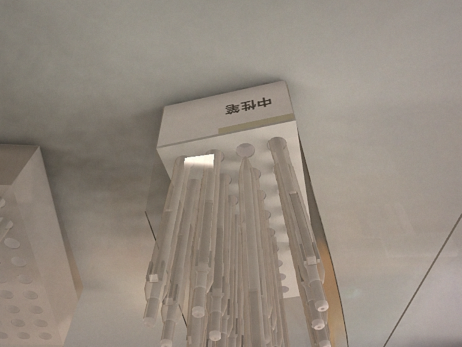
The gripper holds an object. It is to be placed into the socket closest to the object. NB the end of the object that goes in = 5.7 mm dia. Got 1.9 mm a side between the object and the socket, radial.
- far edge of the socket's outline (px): (245, 157)

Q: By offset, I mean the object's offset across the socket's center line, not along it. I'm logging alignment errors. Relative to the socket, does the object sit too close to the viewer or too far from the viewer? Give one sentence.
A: It sits too far from the viewer.
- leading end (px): (245, 156)
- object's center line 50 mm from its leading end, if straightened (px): (251, 227)
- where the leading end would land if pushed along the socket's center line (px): (245, 154)
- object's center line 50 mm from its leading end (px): (250, 228)
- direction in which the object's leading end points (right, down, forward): [-0.02, -0.68, 0.73]
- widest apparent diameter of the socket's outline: 18 px
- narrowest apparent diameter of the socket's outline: 14 px
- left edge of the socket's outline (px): (236, 151)
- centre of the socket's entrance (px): (245, 150)
